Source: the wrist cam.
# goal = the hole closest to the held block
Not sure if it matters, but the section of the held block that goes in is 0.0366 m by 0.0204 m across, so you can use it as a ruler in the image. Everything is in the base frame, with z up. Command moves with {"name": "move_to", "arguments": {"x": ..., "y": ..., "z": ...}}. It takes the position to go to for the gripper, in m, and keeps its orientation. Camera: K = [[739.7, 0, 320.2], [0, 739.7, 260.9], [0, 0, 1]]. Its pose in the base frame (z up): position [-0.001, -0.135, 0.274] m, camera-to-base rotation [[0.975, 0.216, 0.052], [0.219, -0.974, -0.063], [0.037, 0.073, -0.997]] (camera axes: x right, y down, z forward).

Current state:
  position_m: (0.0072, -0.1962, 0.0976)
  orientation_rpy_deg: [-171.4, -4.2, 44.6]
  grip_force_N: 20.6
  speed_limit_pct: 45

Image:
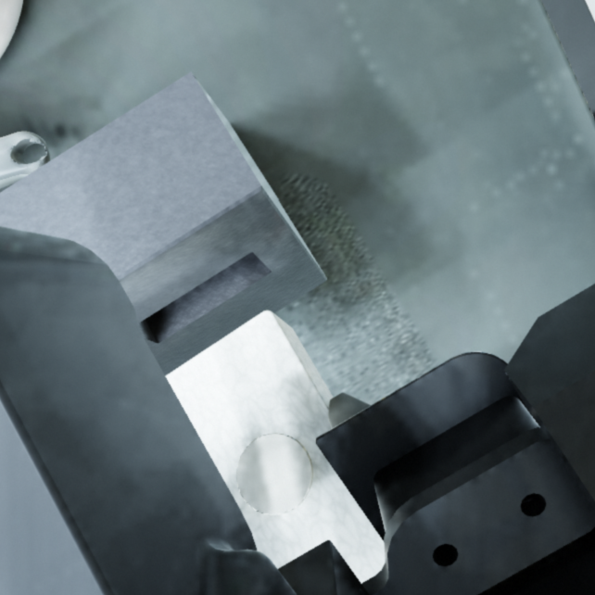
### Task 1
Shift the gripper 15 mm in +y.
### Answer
{"name": "move_to", "arguments": {"x": 0.0072, "y": -0.1812, "z": 0.0976}}

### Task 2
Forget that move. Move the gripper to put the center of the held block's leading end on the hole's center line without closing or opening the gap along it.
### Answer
{"name": "move_to", "arguments": {"x": 0.0088, "y": -0.1940, "z": 0.0986}}
